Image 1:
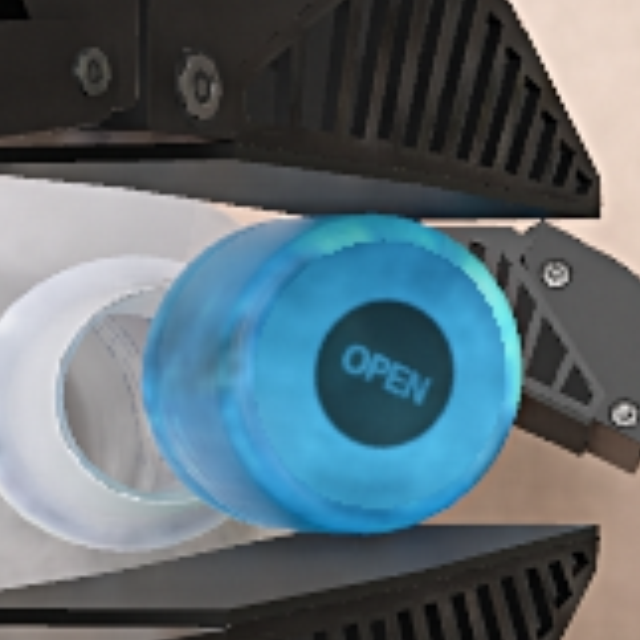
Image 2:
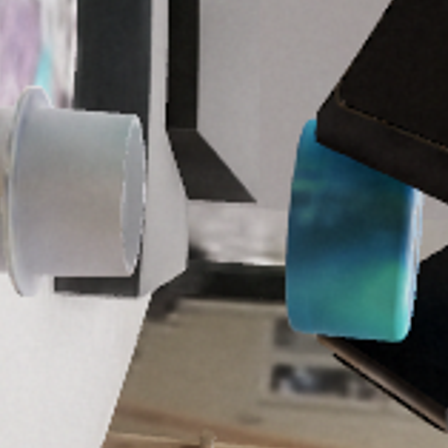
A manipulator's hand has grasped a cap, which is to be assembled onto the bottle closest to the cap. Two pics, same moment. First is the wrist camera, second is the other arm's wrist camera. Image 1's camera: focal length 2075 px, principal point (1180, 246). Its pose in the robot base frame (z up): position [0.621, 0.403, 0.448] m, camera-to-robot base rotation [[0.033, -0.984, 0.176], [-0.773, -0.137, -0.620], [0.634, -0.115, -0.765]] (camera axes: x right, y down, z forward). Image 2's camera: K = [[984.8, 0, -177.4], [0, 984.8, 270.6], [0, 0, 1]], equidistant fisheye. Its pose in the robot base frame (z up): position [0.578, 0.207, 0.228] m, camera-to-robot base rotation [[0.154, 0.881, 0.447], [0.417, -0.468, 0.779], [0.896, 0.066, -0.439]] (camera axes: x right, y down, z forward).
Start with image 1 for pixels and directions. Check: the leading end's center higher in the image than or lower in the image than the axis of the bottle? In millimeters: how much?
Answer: higher, 0.7 mm

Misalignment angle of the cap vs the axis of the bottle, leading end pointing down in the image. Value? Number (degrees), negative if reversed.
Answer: -4

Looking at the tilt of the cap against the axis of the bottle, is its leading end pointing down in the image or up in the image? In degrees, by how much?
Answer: up, 4 degrees
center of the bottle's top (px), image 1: (174, 393)
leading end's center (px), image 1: (299, 372)
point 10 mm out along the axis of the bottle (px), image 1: (199, 388)
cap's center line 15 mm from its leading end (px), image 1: (375, 373)
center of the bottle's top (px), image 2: (133, 195)
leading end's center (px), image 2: (304, 225)
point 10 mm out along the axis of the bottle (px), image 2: (197, 199)
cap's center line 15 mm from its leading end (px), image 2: (403, 234)
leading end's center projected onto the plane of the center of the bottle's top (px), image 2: (129, 215)
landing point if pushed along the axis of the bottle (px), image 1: (224, 389)
